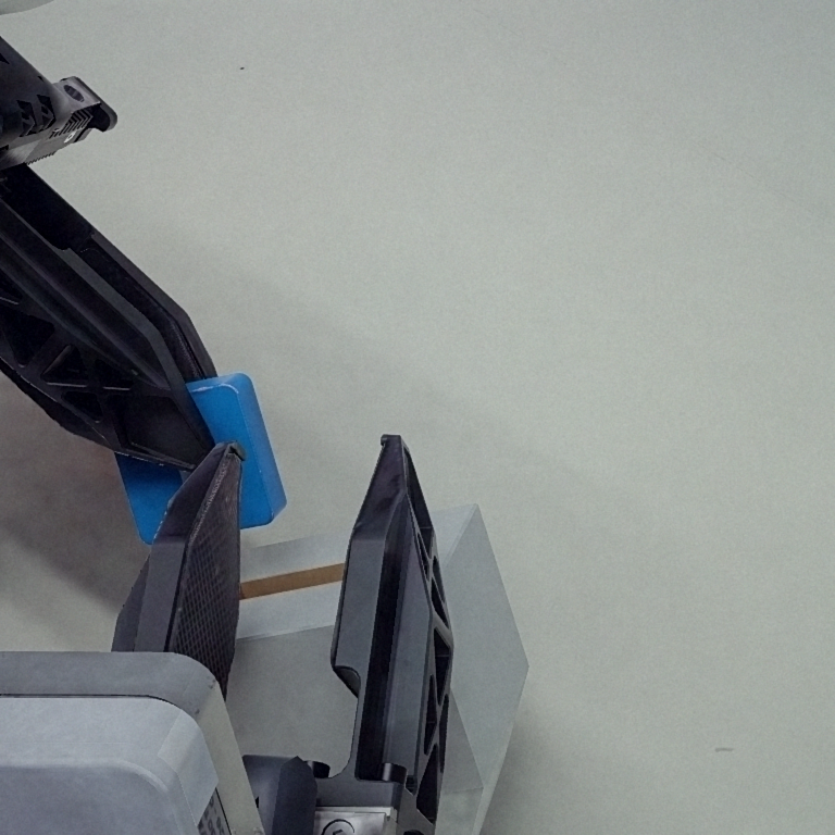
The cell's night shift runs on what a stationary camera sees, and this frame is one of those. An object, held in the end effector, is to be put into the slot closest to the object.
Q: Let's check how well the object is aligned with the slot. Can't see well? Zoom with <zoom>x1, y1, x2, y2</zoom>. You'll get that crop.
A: <zoom>0, 375, 460, 835</zoom>
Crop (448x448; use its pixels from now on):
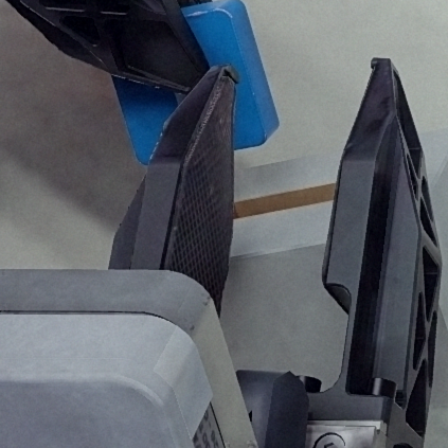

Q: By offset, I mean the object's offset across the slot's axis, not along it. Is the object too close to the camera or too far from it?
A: Too far

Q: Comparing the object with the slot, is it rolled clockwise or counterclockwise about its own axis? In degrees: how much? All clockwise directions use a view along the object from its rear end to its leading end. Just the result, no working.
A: clockwise, 0.4 degrees

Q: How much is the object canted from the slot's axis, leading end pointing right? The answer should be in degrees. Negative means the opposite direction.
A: -3.0

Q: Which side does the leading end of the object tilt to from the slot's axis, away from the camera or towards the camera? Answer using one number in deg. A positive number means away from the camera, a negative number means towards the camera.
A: -3.2

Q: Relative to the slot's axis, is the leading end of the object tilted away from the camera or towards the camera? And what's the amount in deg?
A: towards, 3.2 degrees
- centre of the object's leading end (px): [210, 149]
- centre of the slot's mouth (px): [293, 199]
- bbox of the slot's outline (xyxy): [219, 176, 367, 222]
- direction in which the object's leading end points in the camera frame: [0.26, 0.94, 0.22]
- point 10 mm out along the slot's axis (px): [279, 158]
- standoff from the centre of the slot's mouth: 14.0 mm
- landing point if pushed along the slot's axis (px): [230, 205]
